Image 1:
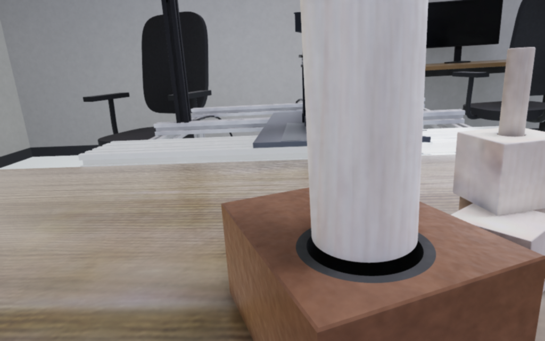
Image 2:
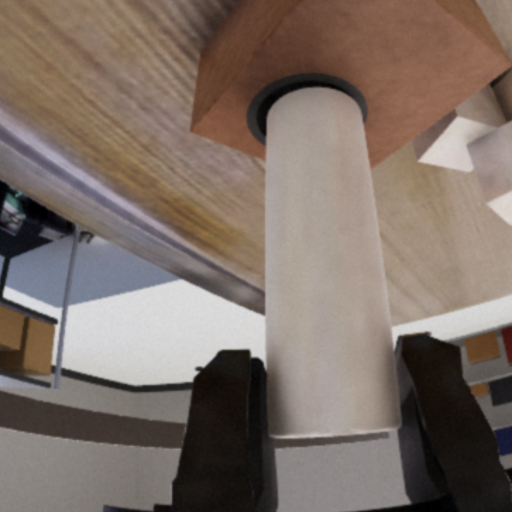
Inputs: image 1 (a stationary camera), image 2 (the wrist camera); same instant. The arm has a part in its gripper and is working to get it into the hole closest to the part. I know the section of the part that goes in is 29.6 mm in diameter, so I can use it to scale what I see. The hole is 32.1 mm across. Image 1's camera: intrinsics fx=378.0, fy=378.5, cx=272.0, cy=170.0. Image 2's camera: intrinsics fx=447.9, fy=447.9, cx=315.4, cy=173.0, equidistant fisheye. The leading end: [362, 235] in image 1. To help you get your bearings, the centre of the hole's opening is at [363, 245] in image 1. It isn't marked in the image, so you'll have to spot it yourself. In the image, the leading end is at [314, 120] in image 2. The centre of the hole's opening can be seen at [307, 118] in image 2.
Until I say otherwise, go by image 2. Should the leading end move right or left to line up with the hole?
Left
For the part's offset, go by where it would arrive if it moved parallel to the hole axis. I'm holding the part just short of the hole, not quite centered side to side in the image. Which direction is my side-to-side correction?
Leftward.
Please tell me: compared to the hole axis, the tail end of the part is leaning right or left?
Left
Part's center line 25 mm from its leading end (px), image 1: [362, 152]
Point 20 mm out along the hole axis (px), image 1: [363, 178]
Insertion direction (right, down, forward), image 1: [0.06, 0.96, 0.27]
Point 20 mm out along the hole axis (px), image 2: [312, 169]
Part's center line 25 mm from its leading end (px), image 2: [319, 188]
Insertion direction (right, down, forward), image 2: [-0.08, -0.82, 0.57]
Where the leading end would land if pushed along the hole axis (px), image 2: [313, 116]
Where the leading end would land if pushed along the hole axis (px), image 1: [362, 241]
